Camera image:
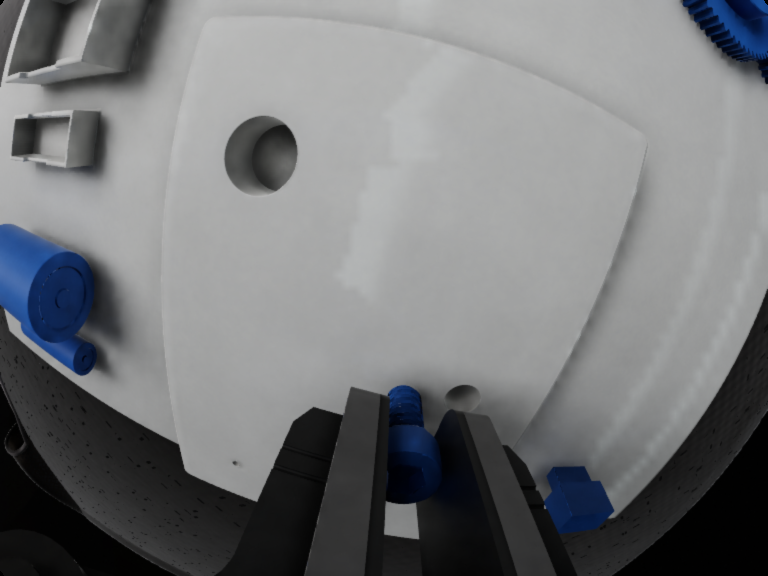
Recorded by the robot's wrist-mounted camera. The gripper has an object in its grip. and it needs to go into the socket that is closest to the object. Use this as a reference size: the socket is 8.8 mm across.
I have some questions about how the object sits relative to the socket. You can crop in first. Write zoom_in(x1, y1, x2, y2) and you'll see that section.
zoom_in(260, 290, 530, 560)
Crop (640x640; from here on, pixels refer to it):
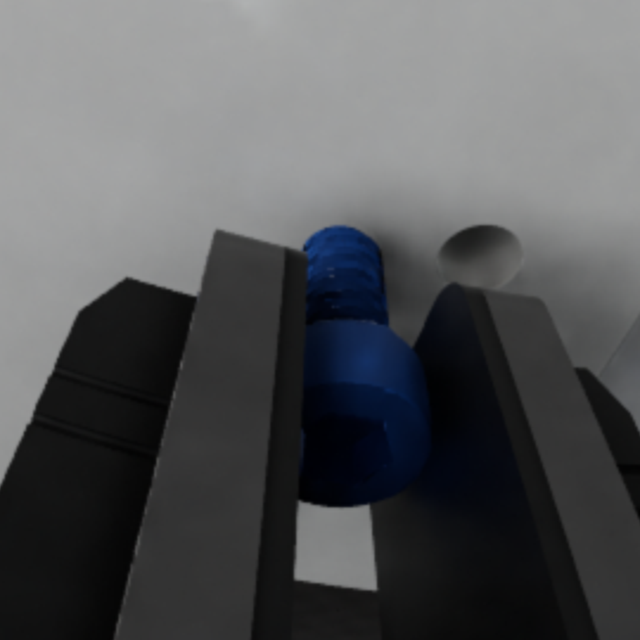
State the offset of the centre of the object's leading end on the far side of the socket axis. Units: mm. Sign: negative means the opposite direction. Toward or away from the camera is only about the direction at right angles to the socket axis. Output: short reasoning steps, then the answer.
Leading end at [341, 259], socket at [480, 260]
Gap along the axis ≈ 2.1 mm
Pushed straight in, it lands at [341, 247]
Its miss has a component of 28.9 px to the near side
Scale that way ≈ 7.38 px/mm
Offset = 28.9 / 7.38 = 3.9 mm
So: -3.9
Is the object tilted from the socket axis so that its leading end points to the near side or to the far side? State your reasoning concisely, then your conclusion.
If it were straight, the object would be seen about 39° from end-on
It's seen about 29° from end-on
Its rear end leans 39 - 29 = 10° to the near side, so its leading end points to the far side
So: Far side
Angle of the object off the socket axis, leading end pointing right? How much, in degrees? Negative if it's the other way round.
-2
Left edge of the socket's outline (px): [437, 265]
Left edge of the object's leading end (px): [300, 264]
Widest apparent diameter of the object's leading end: 82 px
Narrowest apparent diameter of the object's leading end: 70 px
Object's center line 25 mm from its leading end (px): [341, 421]
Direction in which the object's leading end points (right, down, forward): [0.05, -0.17, 0.98]
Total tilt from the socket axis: 10°
